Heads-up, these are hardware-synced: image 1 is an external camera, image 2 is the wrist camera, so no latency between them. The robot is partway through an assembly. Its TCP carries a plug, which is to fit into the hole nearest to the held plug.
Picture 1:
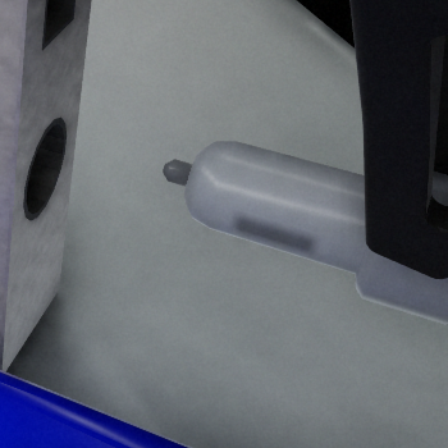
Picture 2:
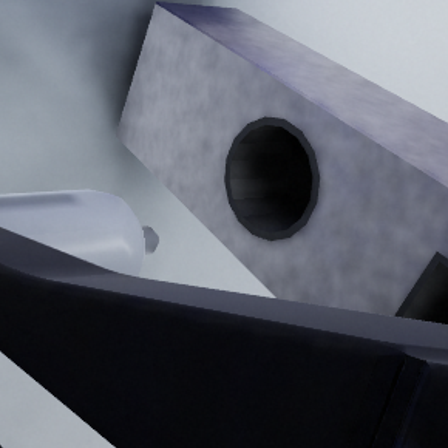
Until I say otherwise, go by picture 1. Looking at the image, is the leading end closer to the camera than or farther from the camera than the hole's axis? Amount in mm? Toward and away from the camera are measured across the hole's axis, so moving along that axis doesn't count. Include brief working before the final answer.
Picture 1: leading end at [164, 168], hole at [45, 169]
Picture 2: leading end at [155, 239], hole at [268, 178]
Let g be the gap along the axis, d the offset away from picture 1's camera, and s the offset downward in picture 1
s ≈ -7.2 mm
In picture 1 it looks 23.1 mm out along the axis: 0.96 g + 0.29 d + 0.01 s = 23.1
In picture 2 it looks 18.3 mm out along the axis: 0.7 g + 0.67 d + 0.24 s = 18.3
Solving: g = 22.1 mm, d = 6.8 mm
Final answer: Farther, 6.8 mm
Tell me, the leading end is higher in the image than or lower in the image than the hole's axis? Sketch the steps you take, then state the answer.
Leading end at [164, 168], hole at [45, 169]
Gap along the axis ≈ 22.2 mm
Pushed straight in, it lands at [64, 138]
Its miss has a component of 34.8 px up in the image
Scale that way ≈ 4.81 px/mm
Offset = 34.8 / 4.81 = 7.2 mm
Final answer: Higher
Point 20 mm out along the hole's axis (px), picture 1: [137, 197]
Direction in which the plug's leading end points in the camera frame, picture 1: [-0.92, -0.29, 0.28]
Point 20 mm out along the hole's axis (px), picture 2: [177, 184]
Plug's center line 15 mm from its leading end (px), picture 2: [78, 247]
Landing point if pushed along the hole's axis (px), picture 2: [255, 229]
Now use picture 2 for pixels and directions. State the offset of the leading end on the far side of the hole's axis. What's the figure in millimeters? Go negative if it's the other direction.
4.3
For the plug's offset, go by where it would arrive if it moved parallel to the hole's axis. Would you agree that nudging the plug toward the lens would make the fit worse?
No
